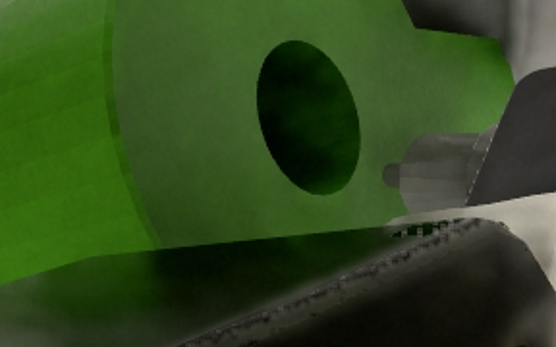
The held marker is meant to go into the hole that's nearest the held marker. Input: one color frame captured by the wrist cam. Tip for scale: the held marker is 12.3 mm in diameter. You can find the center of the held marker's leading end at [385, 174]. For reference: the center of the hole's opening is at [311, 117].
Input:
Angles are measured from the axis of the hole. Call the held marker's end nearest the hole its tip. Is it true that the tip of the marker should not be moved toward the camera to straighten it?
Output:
No
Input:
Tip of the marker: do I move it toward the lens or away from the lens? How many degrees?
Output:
Toward the lens, 11°
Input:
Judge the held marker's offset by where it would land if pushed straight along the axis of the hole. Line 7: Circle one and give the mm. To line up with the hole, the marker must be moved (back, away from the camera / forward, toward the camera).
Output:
Forward, toward the camera, 6.1 mm
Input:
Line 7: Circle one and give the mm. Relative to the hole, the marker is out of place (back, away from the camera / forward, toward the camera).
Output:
Back, away from the camera, 6.1 mm
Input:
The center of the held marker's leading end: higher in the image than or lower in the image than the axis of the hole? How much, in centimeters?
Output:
0.81 cm lower
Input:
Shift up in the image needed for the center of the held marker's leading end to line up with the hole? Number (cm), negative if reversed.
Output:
0.81
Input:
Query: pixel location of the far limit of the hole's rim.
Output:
[356, 108]
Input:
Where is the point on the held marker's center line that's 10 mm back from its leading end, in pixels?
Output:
[453, 178]
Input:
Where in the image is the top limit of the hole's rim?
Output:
[290, 40]
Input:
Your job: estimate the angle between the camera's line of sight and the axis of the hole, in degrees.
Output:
52
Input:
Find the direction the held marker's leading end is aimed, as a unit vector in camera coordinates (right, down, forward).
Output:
[-0.73, -0.07, 0.68]
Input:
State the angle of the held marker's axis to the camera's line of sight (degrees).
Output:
46
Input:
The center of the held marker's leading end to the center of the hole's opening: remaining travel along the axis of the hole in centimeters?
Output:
0.33 cm
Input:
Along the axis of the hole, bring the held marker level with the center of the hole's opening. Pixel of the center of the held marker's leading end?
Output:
[361, 180]
